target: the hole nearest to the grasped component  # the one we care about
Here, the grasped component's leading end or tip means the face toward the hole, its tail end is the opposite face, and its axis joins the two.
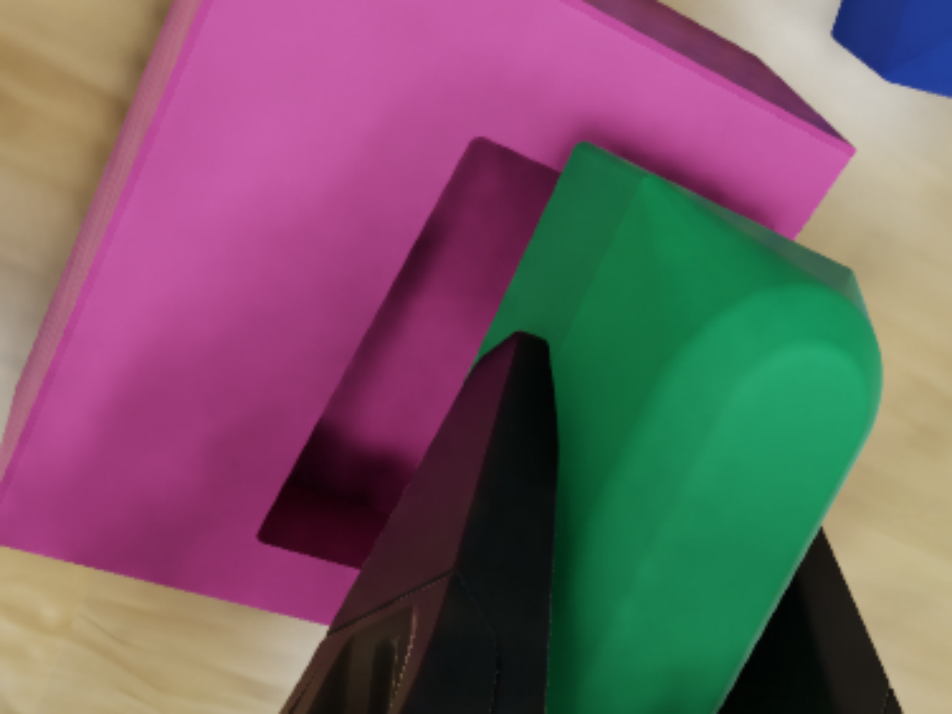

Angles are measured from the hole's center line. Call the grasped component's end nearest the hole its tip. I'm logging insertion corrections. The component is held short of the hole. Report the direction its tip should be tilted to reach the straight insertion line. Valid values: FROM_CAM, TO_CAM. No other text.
TO_CAM
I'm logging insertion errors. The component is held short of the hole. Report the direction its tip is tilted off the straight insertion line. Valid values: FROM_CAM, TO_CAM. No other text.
FROM_CAM
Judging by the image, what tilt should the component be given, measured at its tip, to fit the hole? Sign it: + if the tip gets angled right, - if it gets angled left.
12°
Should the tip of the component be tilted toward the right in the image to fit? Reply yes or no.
yes
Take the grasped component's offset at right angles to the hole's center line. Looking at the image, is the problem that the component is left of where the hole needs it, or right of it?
It's right of it.
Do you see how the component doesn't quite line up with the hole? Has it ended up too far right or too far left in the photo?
It's ended up too far right.
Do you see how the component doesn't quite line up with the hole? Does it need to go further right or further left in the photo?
It needs to go further left.
